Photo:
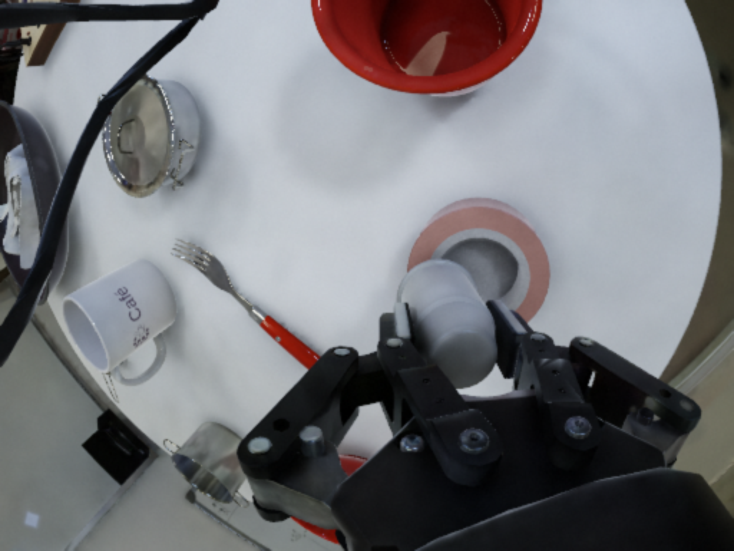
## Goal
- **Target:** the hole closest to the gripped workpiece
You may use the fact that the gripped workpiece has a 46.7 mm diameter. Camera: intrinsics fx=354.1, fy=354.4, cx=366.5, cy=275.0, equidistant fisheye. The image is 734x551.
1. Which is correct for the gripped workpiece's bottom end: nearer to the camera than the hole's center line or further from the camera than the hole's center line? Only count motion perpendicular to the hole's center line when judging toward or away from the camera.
Further

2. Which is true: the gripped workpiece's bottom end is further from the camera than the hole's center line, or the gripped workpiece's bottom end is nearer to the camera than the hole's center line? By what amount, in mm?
Further, 11.5 mm

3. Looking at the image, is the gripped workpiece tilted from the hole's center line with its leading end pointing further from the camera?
Yes

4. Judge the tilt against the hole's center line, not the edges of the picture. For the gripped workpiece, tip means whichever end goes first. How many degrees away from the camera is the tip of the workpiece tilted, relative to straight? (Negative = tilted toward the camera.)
8°

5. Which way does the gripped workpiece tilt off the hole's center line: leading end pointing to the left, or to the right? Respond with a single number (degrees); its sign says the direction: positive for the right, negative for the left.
-15

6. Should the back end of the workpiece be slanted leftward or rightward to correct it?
It should be slanted leftward.
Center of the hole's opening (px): (478, 279)
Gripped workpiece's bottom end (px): (436, 297)
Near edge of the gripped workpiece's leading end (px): (441, 258)
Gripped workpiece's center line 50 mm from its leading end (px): (453, 337)
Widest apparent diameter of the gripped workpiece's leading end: 80 px
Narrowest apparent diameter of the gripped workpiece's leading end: 74 px
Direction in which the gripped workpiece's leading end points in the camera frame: [0.03, -0.29, 0.96]
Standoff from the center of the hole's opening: 8.8 mm
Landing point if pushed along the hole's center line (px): (438, 291)
